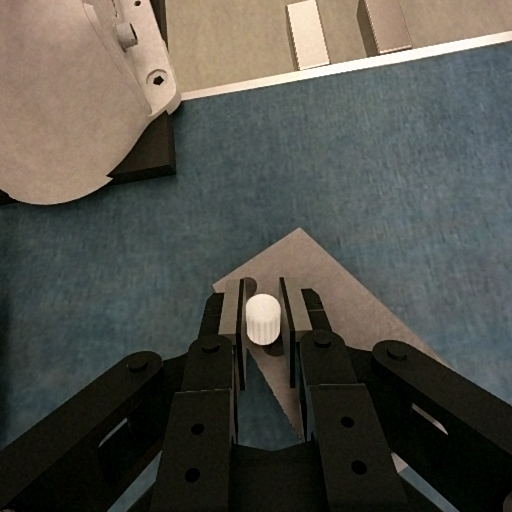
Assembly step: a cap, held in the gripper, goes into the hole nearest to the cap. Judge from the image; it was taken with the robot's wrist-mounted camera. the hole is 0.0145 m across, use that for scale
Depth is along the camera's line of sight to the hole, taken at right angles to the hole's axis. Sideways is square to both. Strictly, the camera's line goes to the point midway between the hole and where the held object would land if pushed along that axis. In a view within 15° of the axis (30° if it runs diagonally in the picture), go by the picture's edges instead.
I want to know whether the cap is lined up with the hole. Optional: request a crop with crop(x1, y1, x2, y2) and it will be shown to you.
crop(200, 270, 320, 390)
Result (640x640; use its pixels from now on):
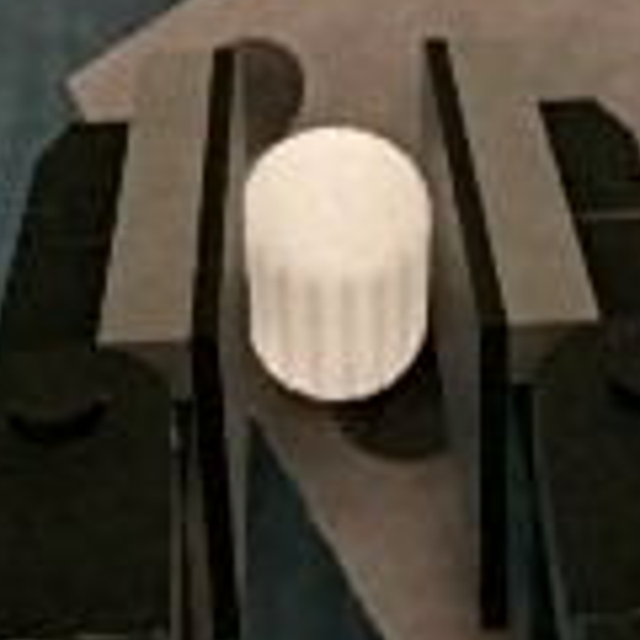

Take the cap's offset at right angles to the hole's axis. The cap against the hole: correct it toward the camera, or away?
toward the camera

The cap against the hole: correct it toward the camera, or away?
toward the camera

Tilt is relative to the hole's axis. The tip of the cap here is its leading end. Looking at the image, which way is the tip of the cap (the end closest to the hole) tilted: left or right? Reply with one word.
left

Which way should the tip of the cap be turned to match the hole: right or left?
Right

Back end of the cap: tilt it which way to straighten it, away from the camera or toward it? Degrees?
Away from the camera, 10°

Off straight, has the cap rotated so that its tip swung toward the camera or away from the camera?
Away from the camera

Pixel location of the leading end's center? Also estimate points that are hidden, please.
[337, 328]

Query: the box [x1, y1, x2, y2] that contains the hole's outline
[328, 293, 503, 461]

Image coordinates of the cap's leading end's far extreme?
[298, 262]

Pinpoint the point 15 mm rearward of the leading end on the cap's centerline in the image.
[335, 221]

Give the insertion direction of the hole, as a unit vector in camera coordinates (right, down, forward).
[0.36, 0.64, 0.68]

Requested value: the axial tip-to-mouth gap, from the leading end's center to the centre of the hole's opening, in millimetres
4 mm

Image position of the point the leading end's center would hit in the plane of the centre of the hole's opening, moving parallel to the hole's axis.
[355, 355]

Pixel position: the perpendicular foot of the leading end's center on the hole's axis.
[397, 348]
